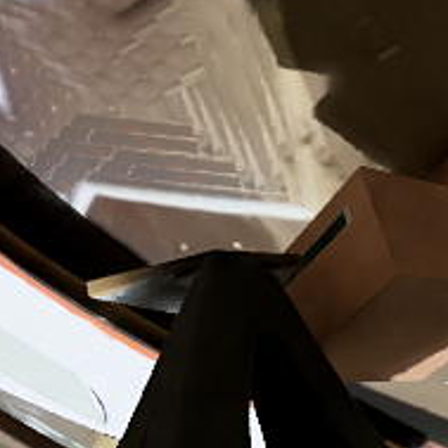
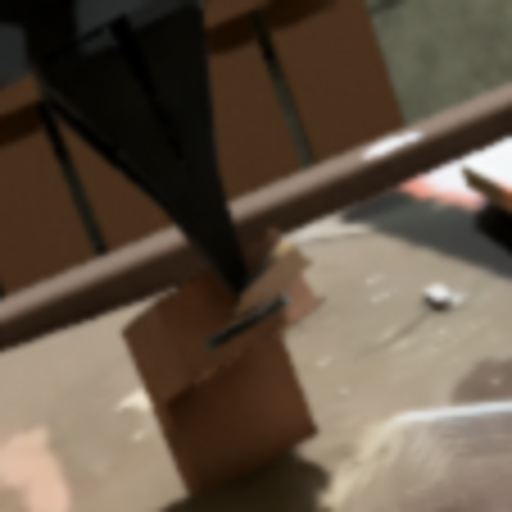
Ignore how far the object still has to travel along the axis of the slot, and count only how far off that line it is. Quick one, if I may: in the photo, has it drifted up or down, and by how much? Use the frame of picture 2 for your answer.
Up, 6 mm

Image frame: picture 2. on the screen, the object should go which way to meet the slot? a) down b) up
a

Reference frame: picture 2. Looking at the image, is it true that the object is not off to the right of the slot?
No

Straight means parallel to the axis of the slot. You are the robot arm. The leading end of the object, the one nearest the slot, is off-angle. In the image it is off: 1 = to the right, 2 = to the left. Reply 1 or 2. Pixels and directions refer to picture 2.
1

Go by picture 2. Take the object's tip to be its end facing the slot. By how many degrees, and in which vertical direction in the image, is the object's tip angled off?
10.5° down

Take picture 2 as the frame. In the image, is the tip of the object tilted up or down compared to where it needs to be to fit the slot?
down

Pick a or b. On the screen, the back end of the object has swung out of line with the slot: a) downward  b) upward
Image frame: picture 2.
b
